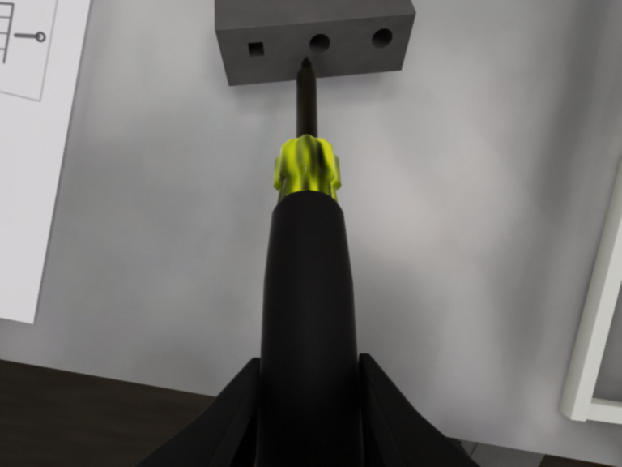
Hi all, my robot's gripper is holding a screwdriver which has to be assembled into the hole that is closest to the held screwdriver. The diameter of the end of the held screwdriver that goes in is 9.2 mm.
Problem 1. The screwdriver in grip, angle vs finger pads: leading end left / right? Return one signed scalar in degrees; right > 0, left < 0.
-3

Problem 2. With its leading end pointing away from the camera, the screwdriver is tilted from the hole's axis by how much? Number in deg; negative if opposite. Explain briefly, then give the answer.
Leading end at [306, 55]
50 mm back along its center line: [306, 131]
If it were straight, that would be at [320, 133]
The difference has a component of 4.5 px closer to the camera
At about 1.68 px/mm, that's 4.5 / 1.68 = 2.7 mm
Its back end leans asin(2.7 / 50) = 3° that way, so its leading end points farther from the camera
So: +3

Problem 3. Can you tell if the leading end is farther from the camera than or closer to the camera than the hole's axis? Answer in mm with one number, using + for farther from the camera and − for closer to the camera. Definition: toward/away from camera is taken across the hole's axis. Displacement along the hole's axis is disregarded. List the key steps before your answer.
Leading end at [306, 55], hole at [319, 44]
Gap along the axis ≈ 10.4 mm
Pushed straight in, it lands at [303, 42]
Its miss has a component of 5.9 px closer to the camera
Scale that way ≈ 1.84 px/mm
Offset = 5.9 / 1.84 = 3.2 mm
So: -3.2

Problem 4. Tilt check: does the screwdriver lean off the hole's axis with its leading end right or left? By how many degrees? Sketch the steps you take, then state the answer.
Leading end at [306, 55]
50 mm back along its center line: [306, 131]
If it were straight, that would be at [320, 133]
The difference has a component of 13.0 px left
At about 2.39 px/mm, that's 13.0 / 2.39 = 5.4 mm
Its back end leans asin(5.4 / 50) = 6° that way, so its leading end points right
So: right, 6 degrees
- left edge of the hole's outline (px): [309, 46]
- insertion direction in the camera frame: [-0.13, -0.88, 0.46]
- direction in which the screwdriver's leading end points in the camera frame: [-0.01, -0.87, 0.49]
